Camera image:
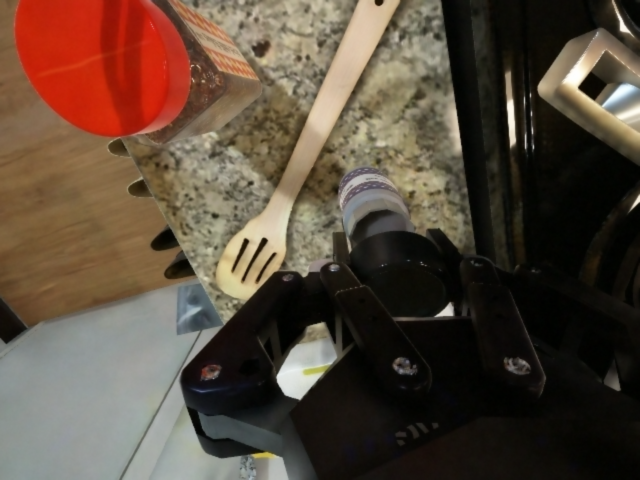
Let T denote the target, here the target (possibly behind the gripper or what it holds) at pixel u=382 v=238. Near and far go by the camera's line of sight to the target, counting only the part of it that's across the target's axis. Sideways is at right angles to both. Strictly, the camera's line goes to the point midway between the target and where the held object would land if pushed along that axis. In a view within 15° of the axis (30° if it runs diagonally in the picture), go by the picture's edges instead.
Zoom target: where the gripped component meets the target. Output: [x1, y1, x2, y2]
[310, 130, 510, 330]
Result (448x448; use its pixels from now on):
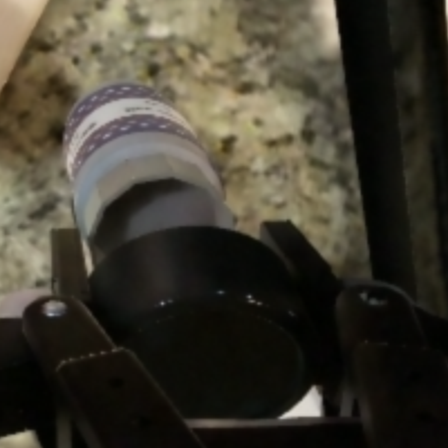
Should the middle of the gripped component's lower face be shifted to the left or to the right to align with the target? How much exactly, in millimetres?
right, 0.3 mm
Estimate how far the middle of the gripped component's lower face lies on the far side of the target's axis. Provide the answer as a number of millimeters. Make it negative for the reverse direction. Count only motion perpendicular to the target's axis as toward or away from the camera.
-2.7
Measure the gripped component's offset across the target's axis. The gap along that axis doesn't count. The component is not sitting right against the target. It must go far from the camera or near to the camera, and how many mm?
Far from the camera, by 2.7 mm.
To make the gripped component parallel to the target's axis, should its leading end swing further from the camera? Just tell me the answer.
yes
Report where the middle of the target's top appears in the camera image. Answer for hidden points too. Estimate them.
[161, 242]
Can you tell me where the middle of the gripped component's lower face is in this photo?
[182, 301]
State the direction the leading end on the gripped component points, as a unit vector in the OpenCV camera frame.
[0.00, -0.65, 0.76]
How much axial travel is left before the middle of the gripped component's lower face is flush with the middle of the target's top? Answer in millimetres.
36.4 mm
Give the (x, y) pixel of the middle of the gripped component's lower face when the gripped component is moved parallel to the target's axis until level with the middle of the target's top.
[156, 234]
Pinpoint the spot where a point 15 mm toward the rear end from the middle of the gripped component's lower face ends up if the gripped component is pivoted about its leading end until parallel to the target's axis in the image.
[196, 338]
